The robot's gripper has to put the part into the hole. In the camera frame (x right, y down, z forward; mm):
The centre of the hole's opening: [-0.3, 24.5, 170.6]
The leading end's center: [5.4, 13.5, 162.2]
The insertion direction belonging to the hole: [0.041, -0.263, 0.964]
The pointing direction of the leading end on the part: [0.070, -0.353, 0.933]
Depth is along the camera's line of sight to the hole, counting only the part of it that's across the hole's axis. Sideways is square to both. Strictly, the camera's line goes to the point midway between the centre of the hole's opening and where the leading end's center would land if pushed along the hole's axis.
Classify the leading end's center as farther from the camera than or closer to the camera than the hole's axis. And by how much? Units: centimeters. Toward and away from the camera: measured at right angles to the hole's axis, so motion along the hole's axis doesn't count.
1.3 cm closer

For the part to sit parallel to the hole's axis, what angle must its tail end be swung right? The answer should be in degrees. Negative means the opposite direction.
1.3

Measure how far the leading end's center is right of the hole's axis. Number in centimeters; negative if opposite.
0.5

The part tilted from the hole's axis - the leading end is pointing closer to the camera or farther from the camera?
closer
